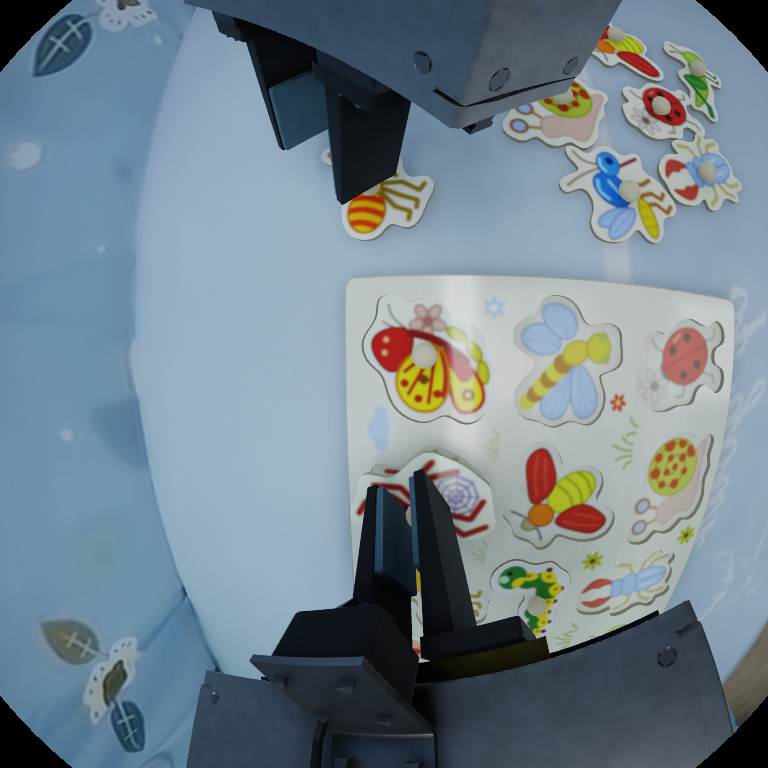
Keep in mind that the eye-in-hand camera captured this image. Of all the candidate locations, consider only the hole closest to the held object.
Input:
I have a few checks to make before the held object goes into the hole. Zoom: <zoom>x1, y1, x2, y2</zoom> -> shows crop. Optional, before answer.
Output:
<zoom>310, 340, 550, 580</zoom>
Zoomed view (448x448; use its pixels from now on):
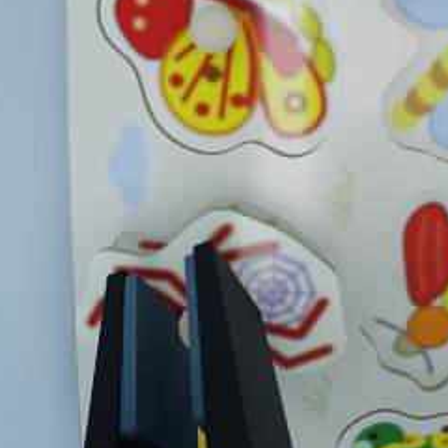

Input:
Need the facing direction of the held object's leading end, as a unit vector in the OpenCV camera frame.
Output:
[0.24, -0.12, 0.96]

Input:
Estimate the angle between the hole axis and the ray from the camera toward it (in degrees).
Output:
28°

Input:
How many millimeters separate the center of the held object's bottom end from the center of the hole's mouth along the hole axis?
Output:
25 mm

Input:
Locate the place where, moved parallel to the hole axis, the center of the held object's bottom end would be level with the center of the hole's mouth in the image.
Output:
(223, 282)

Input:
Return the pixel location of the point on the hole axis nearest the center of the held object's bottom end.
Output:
(198, 342)

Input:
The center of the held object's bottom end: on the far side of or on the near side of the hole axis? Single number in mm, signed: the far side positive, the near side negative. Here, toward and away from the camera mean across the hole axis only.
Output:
-6

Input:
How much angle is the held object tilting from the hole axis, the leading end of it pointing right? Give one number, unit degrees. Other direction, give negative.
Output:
-1

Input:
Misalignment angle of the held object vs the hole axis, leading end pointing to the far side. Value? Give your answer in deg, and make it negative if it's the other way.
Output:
1

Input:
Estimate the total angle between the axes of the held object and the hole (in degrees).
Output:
2°
